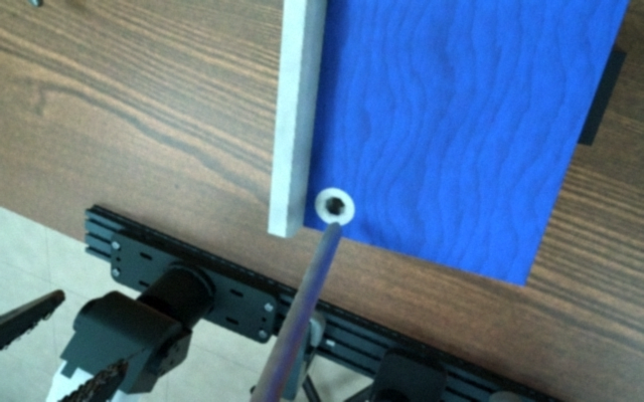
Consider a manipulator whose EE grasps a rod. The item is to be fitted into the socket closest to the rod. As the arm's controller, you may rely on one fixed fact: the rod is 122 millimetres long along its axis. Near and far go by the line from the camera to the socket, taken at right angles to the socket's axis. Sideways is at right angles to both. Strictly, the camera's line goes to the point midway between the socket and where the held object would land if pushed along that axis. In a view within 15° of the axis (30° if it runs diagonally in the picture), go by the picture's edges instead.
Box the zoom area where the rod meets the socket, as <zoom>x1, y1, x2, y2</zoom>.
<zoom>290, 170, 400, 280</zoom>
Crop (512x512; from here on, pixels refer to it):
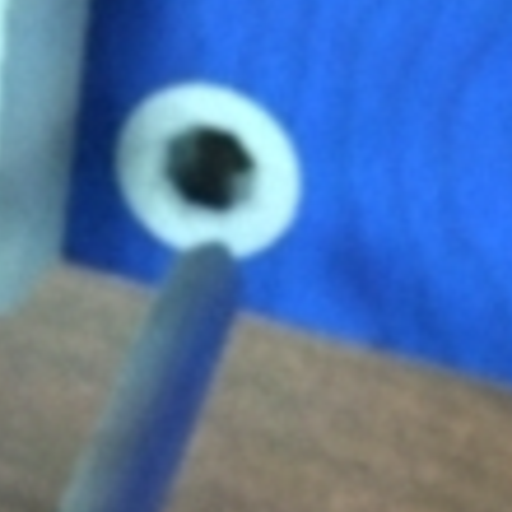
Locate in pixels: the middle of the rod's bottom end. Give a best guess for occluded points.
[216, 254]
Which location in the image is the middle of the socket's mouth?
[207, 172]
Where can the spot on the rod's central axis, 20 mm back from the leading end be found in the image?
[168, 370]
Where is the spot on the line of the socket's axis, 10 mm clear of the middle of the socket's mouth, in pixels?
[173, 219]
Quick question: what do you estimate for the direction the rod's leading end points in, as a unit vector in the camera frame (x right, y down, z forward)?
[0.22, -0.44, 0.87]
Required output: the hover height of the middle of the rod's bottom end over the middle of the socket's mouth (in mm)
11.8
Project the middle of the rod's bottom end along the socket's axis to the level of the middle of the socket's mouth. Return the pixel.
[253, 198]
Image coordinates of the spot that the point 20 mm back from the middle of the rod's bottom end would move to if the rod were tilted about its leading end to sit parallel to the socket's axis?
[144, 362]
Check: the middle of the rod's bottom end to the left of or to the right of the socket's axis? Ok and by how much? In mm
5.0 mm right
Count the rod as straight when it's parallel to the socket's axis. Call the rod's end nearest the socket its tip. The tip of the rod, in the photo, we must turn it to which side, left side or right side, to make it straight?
right
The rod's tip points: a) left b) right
a
